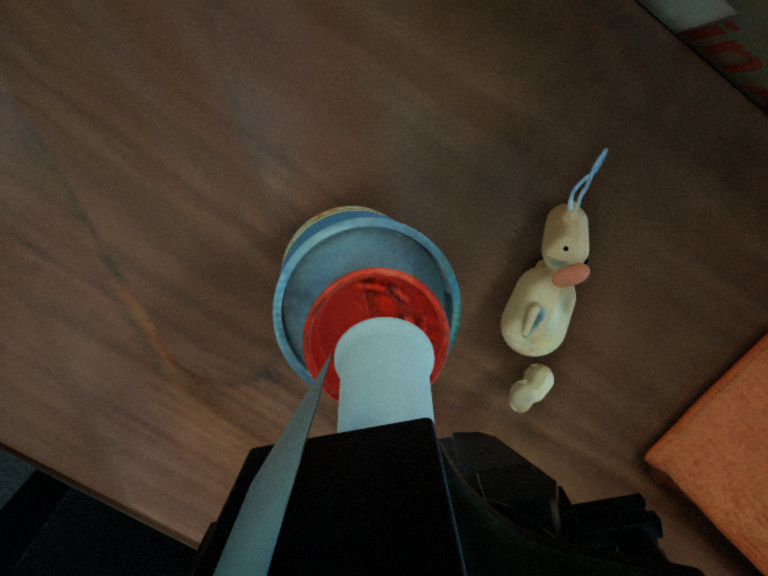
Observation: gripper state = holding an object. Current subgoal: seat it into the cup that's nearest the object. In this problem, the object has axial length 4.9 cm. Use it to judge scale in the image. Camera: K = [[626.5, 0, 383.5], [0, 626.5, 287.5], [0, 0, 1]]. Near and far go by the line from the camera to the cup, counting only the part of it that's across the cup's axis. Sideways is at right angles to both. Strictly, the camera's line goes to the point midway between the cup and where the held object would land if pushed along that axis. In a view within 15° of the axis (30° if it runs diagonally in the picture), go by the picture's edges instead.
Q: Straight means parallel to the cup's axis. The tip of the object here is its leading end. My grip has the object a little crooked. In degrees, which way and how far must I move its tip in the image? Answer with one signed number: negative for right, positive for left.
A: 14°
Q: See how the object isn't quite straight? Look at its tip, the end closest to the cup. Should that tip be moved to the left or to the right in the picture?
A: Left
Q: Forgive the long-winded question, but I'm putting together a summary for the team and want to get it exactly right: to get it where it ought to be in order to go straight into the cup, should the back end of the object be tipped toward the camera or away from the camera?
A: Toward
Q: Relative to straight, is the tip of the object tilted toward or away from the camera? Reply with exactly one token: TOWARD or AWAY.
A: TOWARD
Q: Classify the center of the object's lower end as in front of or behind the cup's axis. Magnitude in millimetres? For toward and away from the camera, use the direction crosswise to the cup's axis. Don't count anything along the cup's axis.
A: 0.0 mm
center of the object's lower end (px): (384, 356)
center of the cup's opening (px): (377, 341)
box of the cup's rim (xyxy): [310, 275, 443, 405]
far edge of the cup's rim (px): (403, 399)
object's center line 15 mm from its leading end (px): (385, 391)
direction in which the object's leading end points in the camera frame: [-0.02, -0.53, 0.85]
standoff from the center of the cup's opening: 16.3 mm
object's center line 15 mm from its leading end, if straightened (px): (391, 373)
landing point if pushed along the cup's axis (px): (377, 341)
